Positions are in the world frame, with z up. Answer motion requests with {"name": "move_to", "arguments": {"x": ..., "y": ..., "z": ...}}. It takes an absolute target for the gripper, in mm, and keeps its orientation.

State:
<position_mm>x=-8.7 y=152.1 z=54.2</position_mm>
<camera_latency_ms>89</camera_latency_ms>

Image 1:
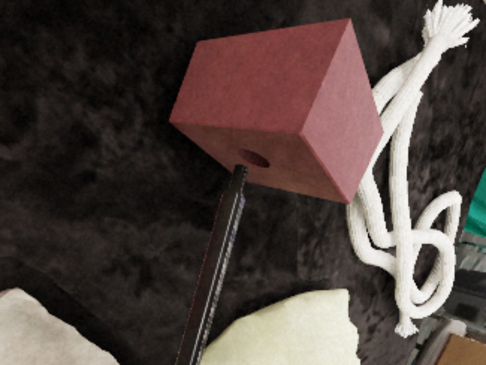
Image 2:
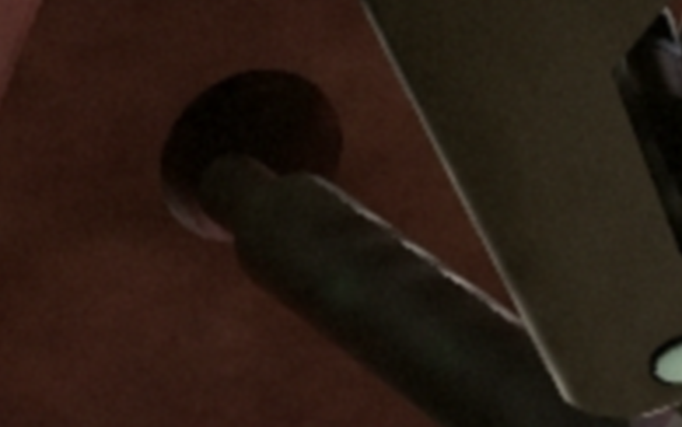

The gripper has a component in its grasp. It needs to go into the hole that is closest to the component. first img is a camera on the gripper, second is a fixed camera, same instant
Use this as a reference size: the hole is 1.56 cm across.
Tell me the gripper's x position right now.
-8.7
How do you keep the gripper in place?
{"name": "move_to", "arguments": {"x": -8.7, "y": 152.1, "z": 54.2}}
